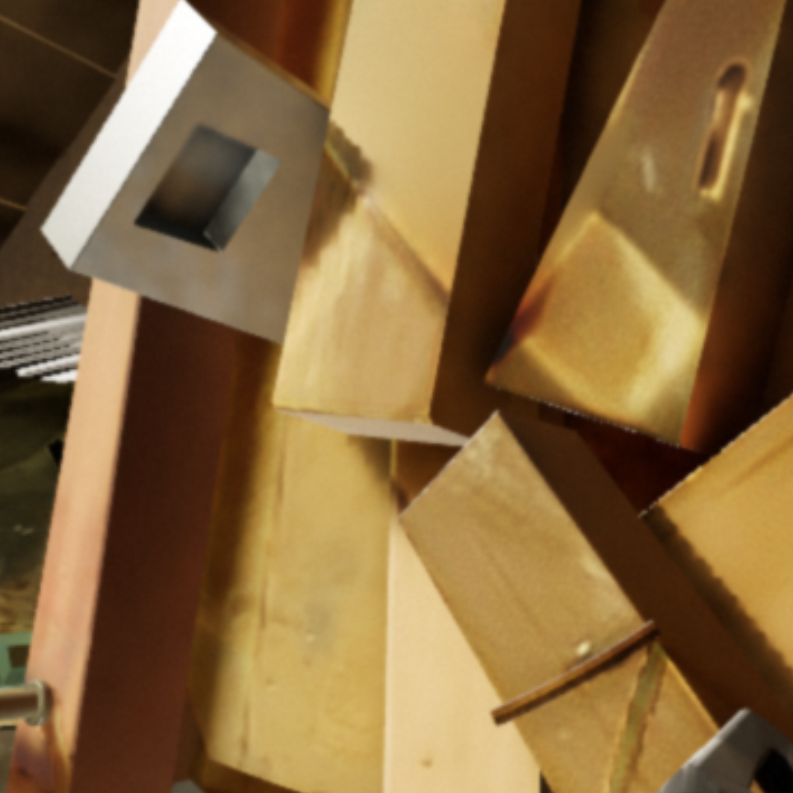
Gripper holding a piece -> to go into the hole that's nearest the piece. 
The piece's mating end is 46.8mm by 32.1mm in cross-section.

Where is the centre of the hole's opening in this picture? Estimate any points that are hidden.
(210, 191)
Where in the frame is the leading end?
(488, 472)
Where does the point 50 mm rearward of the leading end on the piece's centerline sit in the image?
(572, 607)
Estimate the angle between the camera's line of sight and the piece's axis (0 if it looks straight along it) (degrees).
54°
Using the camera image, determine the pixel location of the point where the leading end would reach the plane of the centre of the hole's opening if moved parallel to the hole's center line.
(206, 158)
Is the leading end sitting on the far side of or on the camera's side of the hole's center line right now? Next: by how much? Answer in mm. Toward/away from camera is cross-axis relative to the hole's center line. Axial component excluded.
Camera's side, 11 mm
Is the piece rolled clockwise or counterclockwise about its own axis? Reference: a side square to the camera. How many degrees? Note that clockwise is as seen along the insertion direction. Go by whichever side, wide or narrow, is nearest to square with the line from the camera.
Counterclockwise, 27°
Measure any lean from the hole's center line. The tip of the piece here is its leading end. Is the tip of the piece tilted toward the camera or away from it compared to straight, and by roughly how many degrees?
Away from the camera, 2°
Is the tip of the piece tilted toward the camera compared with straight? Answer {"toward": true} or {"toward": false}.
{"toward": false}
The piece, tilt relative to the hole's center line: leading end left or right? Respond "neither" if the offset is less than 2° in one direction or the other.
Right
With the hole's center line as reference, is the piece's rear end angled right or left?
Left
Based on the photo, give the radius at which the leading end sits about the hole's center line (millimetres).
13 mm
